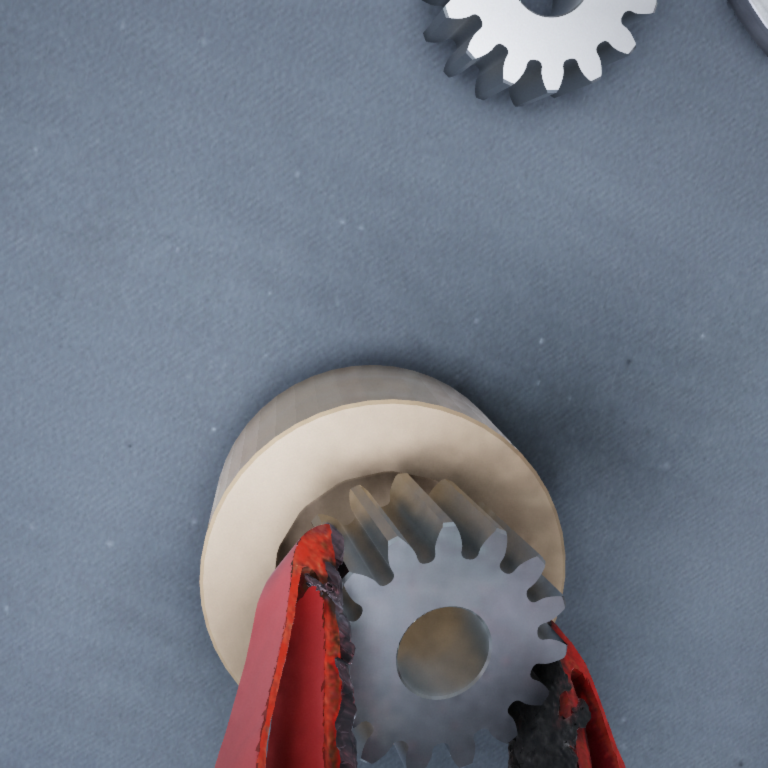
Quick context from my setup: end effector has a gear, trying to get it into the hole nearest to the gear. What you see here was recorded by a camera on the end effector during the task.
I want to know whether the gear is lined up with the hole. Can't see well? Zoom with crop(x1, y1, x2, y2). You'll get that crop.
crop(280, 328, 720, 768)
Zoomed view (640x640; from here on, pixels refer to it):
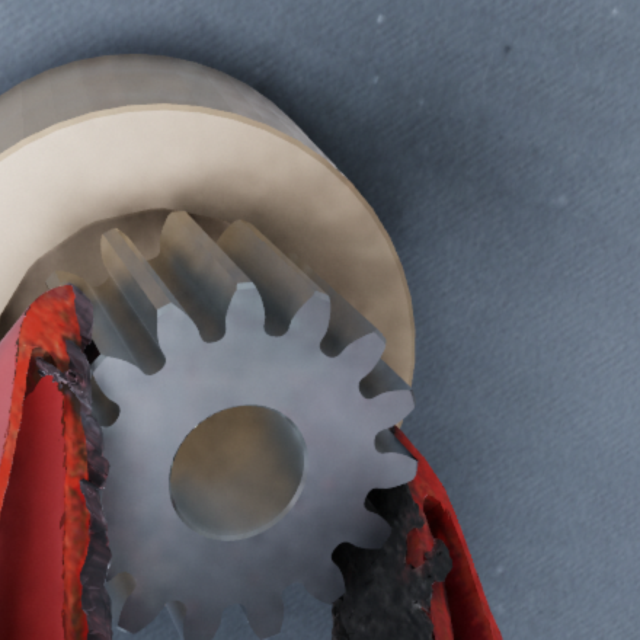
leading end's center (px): (173, 373)
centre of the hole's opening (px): (155, 367)
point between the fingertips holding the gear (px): (204, 386)
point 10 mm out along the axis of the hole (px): (164, 399)
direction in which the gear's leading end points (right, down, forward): [-0.26, -0.21, 0.94]

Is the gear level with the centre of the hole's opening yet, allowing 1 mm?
no
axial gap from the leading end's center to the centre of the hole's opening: 10 mm
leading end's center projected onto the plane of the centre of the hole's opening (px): (163, 342)
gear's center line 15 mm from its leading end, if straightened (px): (189, 427)

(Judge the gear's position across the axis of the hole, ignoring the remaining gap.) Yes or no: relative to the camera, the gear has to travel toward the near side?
No

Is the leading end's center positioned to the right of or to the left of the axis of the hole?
right

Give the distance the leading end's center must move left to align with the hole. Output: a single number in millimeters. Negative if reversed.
+2

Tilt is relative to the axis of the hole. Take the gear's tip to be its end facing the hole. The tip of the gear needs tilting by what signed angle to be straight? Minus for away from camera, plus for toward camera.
-3.4°

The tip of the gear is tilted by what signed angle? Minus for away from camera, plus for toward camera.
+3.4°

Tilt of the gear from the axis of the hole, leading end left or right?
left
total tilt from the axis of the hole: 9.0°
